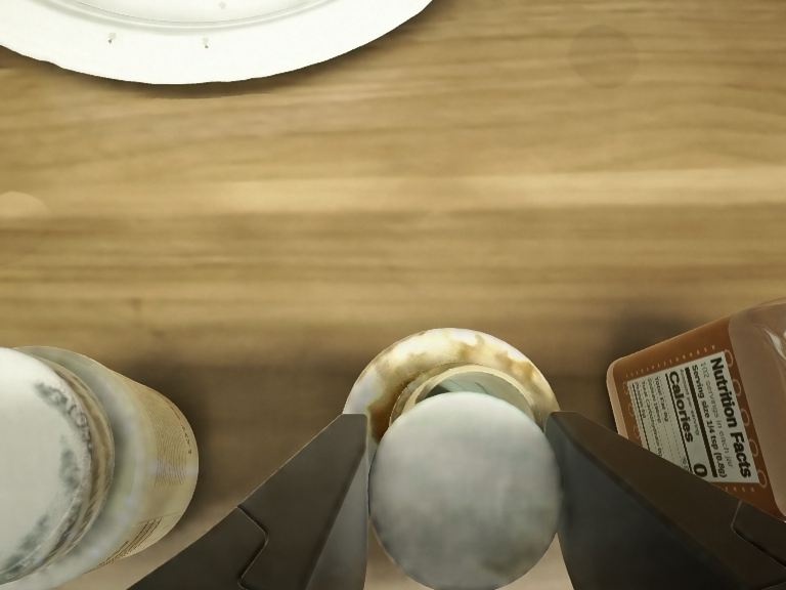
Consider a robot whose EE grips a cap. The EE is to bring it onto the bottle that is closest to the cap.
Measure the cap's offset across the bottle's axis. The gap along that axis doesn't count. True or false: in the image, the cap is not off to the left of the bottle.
False

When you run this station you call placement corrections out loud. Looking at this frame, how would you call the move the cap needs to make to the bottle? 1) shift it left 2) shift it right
2

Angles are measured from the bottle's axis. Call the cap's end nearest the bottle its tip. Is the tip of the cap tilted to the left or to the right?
The tip is tilted to the right.

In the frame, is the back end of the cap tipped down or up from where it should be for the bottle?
up

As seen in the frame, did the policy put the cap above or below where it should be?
Below

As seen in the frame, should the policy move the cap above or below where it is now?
Above
